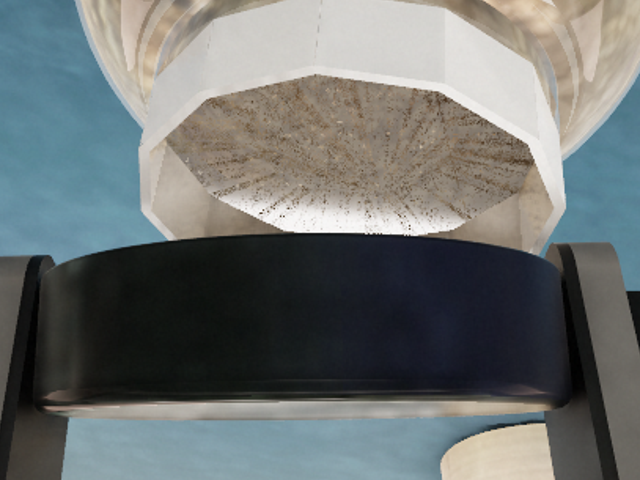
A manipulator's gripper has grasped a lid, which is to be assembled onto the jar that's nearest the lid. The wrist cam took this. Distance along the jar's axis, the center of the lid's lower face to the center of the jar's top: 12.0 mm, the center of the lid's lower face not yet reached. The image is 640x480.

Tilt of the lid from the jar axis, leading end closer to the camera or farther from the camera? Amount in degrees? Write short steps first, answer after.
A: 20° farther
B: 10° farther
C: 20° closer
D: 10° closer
If it were straight, the lid would be seen about 61° from end-on
It's seen about 81° from end-on
Its tail end leans 81 - 61 = 20° farther from the camera, so its leading end points closer to the camera
Answer: C

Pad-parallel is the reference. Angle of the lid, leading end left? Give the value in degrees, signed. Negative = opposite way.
0
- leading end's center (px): (299, 285)
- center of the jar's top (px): (344, 209)
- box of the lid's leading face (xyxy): [43, 231, 558, 317]
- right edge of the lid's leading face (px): (551, 281)
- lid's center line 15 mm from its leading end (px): (301, 410)
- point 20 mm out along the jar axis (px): (333, 348)
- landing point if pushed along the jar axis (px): (307, 205)
